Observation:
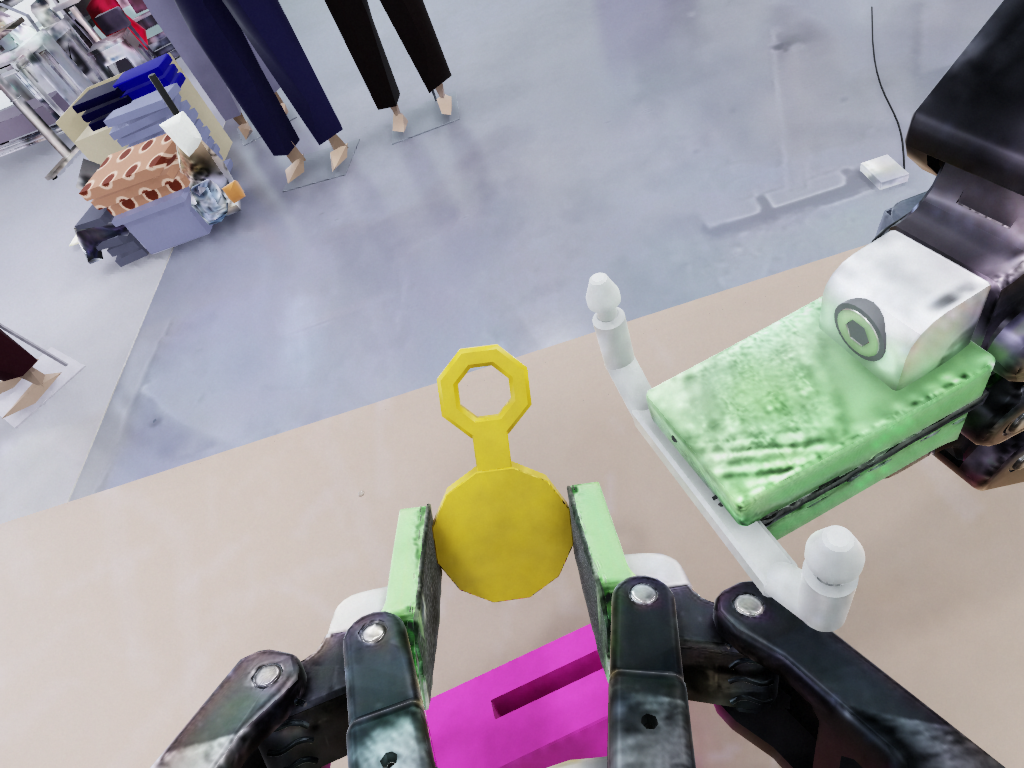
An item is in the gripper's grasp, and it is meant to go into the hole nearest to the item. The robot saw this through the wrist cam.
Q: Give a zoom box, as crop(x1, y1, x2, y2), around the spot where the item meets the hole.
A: crop(230, 238, 760, 768)
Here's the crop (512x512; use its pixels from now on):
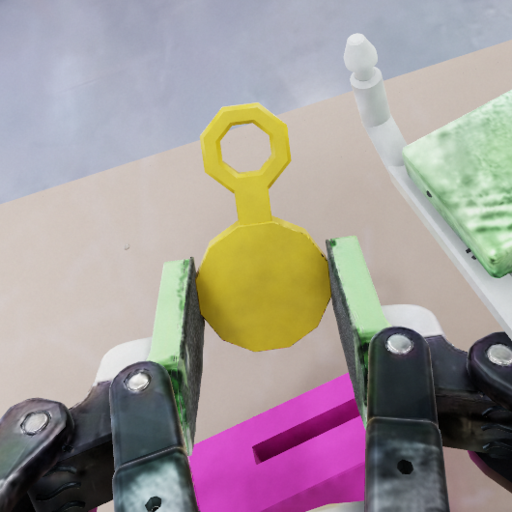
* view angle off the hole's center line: 42 deg
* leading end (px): (271, 344)
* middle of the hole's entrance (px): (309, 429)
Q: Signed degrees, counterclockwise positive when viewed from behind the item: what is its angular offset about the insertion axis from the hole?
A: -7
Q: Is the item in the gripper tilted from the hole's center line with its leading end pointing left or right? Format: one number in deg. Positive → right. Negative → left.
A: -17
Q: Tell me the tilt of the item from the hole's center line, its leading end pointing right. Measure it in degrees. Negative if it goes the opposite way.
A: -17
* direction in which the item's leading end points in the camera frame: [0.12, 0.98, 0.15]
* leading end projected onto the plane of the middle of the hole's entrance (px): (311, 427)
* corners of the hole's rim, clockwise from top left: (251, 446), (361, 394), (369, 411), (255, 465)
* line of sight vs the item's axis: 62 deg
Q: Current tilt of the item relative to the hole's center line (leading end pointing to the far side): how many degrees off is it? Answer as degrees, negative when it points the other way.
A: -11
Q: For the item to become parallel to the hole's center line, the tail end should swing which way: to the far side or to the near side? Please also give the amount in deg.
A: near side, 11 deg
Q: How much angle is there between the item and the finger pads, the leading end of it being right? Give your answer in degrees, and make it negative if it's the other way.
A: 0
